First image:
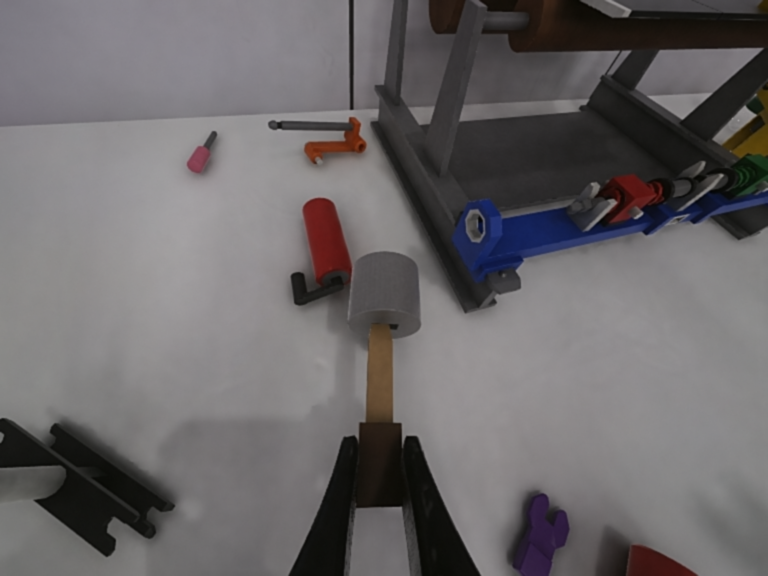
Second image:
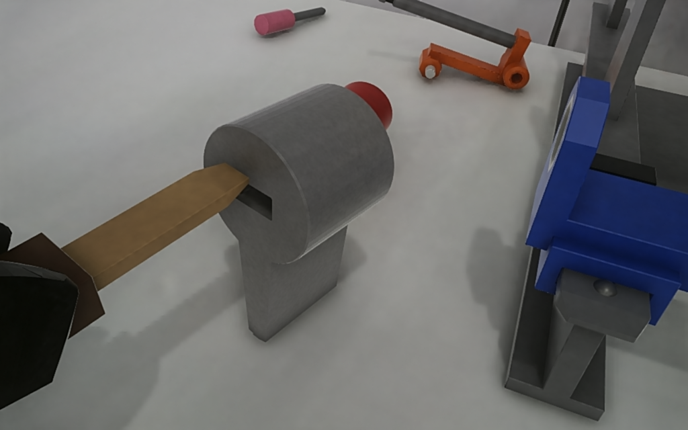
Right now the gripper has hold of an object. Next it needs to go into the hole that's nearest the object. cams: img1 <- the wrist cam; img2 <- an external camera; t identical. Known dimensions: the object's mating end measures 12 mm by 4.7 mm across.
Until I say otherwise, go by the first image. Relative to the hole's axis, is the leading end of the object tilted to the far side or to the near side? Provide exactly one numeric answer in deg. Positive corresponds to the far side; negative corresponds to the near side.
-4.7
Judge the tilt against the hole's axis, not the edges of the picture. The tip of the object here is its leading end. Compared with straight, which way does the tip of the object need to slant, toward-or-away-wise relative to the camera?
Away from the camera
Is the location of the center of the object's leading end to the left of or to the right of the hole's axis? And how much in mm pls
Left, 2.2 mm
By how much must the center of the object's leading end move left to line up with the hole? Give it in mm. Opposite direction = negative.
-2.2
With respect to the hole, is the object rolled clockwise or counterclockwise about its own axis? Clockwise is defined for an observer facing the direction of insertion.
Clockwise
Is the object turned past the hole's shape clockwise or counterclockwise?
clockwise
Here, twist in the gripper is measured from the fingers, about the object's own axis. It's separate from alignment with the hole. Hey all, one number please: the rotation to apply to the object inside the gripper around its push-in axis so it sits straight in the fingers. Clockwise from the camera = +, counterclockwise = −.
-5.8°
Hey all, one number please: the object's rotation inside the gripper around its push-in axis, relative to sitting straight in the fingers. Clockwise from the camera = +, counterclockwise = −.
5.8°
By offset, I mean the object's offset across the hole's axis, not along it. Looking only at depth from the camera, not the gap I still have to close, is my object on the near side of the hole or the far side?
It's on the near side.
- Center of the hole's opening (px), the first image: (384, 326)
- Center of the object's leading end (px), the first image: (380, 324)
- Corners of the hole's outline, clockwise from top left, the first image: (371, 323), (398, 324), (397, 329), (370, 328)
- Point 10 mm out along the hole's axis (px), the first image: (384, 344)
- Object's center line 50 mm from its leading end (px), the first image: (378, 434)
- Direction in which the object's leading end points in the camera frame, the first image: [0.01, -0.90, 0.45]
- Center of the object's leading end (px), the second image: (237, 172)
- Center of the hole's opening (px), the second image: (252, 197)
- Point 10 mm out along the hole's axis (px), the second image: (222, 214)
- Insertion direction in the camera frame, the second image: [0.64, -0.43, 0.64]
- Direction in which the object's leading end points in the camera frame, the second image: [0.63, -0.50, 0.59]
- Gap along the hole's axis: 2.2 mm
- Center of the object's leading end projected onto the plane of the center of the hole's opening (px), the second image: (244, 168)
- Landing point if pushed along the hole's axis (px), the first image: (380, 320)
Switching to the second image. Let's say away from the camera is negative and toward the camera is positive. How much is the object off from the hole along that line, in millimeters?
+3.2 mm
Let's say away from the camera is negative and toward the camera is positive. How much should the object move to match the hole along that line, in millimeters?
-3.2 mm
